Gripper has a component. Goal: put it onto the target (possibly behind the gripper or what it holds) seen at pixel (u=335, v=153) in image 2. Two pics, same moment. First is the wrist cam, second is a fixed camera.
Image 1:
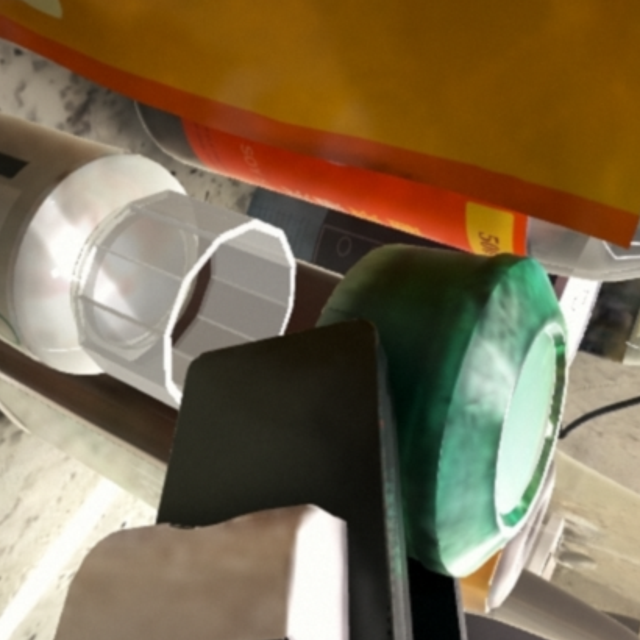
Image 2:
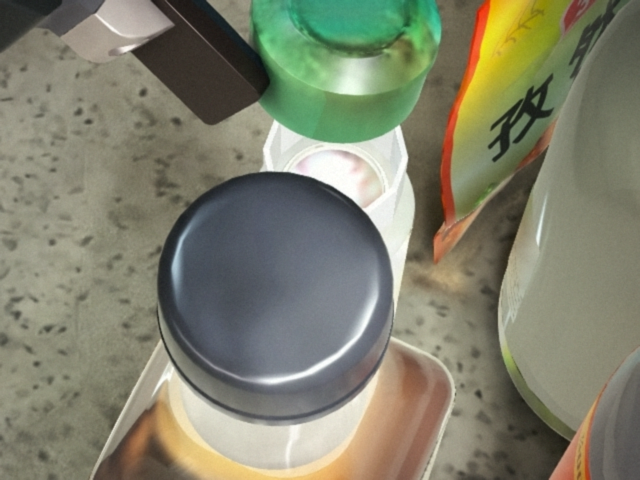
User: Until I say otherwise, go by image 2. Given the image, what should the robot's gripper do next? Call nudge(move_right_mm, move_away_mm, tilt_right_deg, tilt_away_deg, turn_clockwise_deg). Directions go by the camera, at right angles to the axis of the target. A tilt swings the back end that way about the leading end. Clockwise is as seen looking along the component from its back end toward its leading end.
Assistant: nudge(1.7, -6.2, -7, -8, 0)
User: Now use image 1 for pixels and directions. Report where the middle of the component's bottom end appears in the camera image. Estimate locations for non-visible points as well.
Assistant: (372, 384)
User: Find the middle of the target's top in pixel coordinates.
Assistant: (236, 320)
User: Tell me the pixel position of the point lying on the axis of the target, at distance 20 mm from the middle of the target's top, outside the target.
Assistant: (340, 364)
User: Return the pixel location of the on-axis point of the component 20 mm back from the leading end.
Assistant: (512, 418)
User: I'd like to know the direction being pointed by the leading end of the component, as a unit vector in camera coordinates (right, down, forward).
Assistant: [-0.85, -0.17, 0.49]
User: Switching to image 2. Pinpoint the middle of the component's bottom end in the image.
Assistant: (332, 70)
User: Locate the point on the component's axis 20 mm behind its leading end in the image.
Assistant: (348, 13)
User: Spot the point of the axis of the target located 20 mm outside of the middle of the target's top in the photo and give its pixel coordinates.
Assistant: (337, 113)
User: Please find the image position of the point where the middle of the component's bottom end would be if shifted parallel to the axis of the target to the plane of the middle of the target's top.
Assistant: (329, 129)
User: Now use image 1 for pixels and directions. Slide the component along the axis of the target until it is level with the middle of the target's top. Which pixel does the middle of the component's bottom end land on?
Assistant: (213, 317)
